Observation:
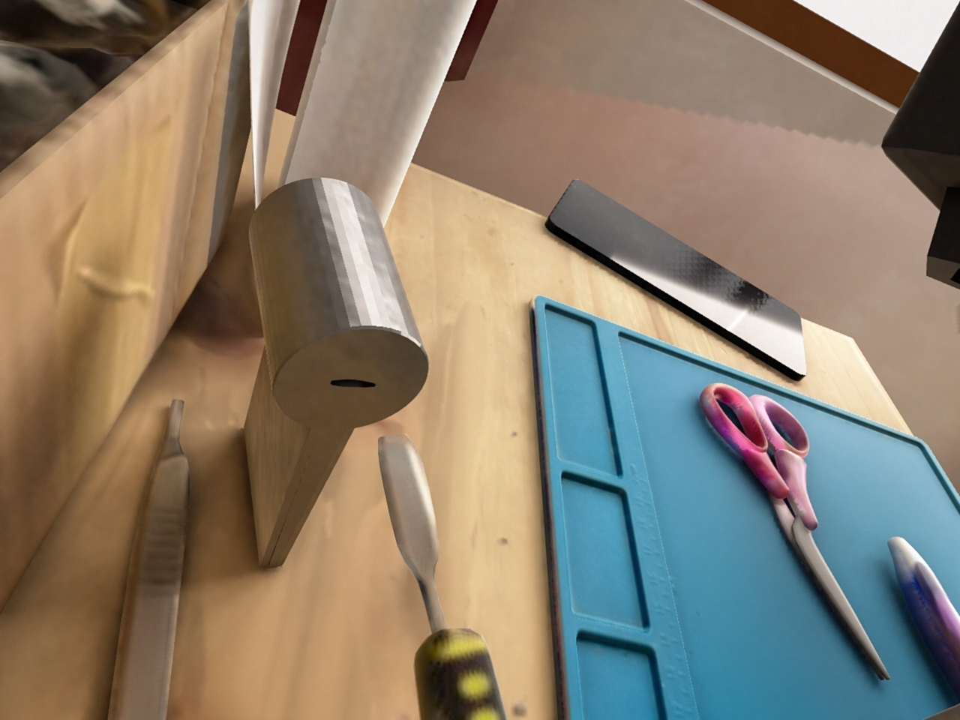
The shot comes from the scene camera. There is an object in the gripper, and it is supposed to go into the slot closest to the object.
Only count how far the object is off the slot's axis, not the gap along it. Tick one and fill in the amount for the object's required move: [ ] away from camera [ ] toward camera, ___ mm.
Away from camera, 1.9 mm

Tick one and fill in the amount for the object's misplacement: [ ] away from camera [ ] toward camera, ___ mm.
Toward camera, 1.9 mm

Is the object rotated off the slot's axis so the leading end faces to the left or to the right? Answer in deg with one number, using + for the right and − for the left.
0
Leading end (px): (393, 434)
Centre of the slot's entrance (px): (353, 383)
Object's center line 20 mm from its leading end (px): (420, 537)
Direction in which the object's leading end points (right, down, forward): [-0.29, -0.74, 0.60]

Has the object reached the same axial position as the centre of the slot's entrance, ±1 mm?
No
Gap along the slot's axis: 14.9 mm
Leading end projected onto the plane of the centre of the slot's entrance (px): (375, 371)
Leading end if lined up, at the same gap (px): (369, 447)
